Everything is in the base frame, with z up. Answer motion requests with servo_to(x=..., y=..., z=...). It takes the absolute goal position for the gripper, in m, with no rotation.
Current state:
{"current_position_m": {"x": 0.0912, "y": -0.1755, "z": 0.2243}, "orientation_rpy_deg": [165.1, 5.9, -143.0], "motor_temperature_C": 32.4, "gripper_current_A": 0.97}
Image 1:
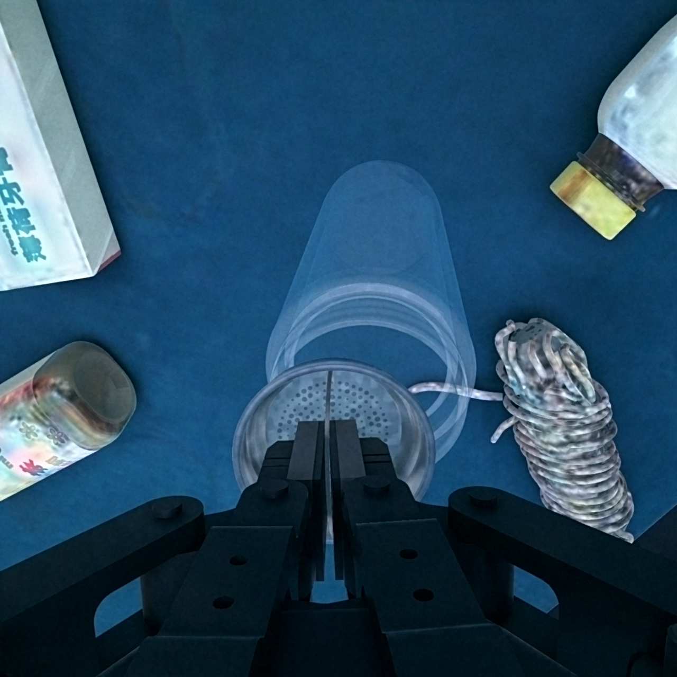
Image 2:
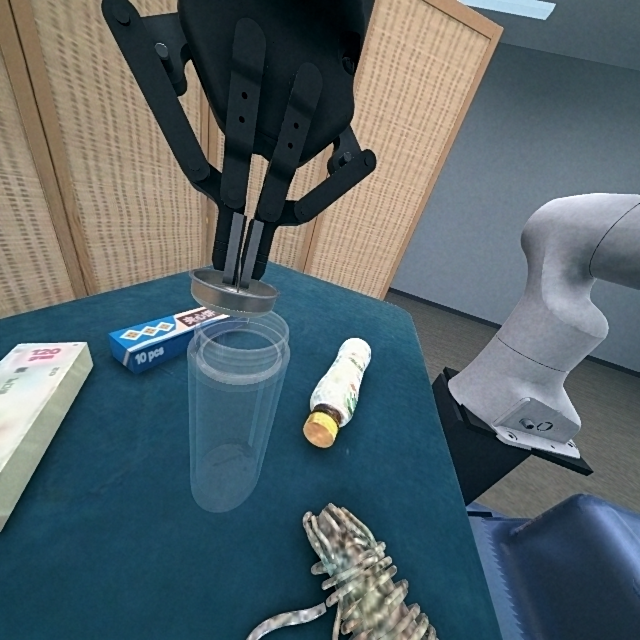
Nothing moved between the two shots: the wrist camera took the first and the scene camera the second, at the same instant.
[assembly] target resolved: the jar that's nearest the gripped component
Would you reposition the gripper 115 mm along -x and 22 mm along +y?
servo_to(x=-0.0238, y=-0.1535, z=0.2243)
